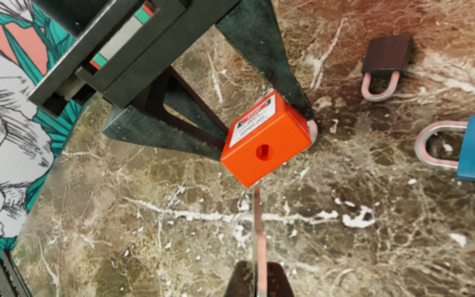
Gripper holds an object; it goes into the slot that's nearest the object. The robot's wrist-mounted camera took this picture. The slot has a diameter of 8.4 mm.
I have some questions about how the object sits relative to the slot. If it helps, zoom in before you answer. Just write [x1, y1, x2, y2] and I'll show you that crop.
[190, 110, 340, 260]
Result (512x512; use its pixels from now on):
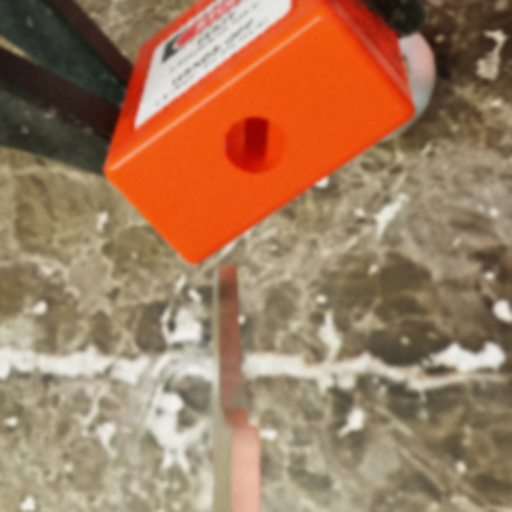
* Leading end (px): (223, 278)
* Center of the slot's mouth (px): (255, 145)
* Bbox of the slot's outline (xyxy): [224, 116, 287, 173]
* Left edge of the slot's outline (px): (223, 143)
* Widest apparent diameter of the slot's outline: 63 px
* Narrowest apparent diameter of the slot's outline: 56 px
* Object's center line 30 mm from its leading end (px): (228, 464)
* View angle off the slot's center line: 27 degrees
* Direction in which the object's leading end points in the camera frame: [0.03, -0.44, 0.90]
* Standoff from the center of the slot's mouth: 28.6 mm
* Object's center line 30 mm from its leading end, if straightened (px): (209, 464)
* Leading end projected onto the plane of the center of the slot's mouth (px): (233, 161)
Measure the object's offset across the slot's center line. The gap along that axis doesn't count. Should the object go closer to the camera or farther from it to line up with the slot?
Closer
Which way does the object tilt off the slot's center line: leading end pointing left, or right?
Left
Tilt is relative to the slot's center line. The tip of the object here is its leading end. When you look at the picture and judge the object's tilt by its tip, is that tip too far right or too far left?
The tip is too far left.
